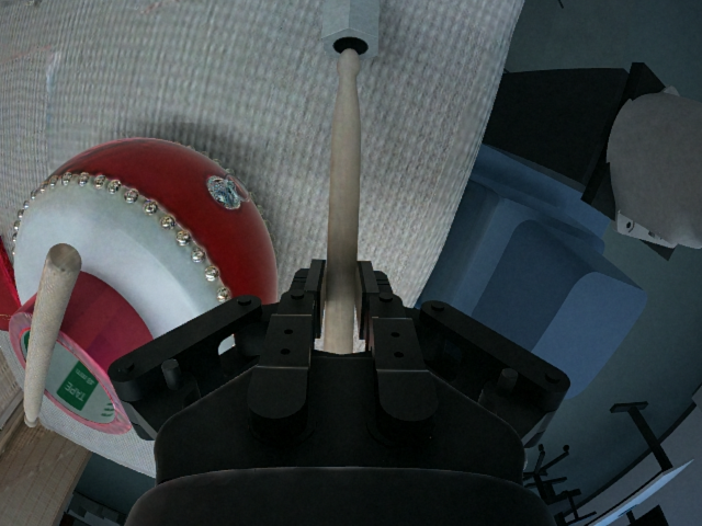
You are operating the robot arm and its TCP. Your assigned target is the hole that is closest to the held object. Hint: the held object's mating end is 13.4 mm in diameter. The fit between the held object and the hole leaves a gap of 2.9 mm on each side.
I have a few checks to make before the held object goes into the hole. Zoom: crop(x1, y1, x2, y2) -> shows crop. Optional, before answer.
crop(300, 0, 430, 130)
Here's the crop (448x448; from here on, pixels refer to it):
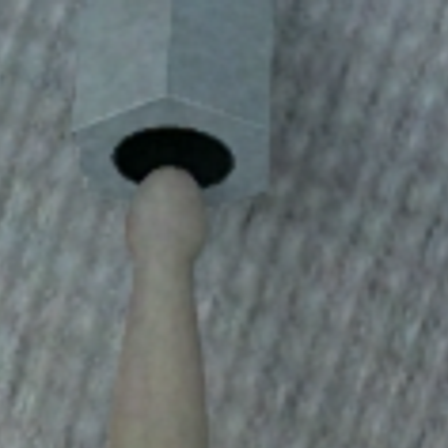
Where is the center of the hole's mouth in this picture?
(173, 160)
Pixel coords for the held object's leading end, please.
(170, 172)
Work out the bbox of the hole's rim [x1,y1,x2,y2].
[116, 128, 230, 190]
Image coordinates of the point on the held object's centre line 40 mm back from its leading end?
(161, 378)
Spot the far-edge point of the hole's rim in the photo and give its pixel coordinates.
(171, 190)
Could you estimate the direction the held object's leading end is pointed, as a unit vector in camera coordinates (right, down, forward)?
[0.03, -1.00, -0.05]
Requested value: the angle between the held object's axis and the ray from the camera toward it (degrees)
55°
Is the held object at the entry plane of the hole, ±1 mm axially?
No
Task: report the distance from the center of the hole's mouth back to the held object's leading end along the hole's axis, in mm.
5.2 mm
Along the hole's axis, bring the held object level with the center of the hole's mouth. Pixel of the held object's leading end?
(171, 149)
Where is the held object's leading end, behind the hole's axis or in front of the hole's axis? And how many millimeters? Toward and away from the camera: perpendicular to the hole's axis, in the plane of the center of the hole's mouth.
In front, 3.3 mm
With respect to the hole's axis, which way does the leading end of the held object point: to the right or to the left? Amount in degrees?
Left, 1°
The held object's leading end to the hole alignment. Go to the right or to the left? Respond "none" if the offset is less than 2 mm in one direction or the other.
none
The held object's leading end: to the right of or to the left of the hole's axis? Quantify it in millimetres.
Left, 0.3 mm
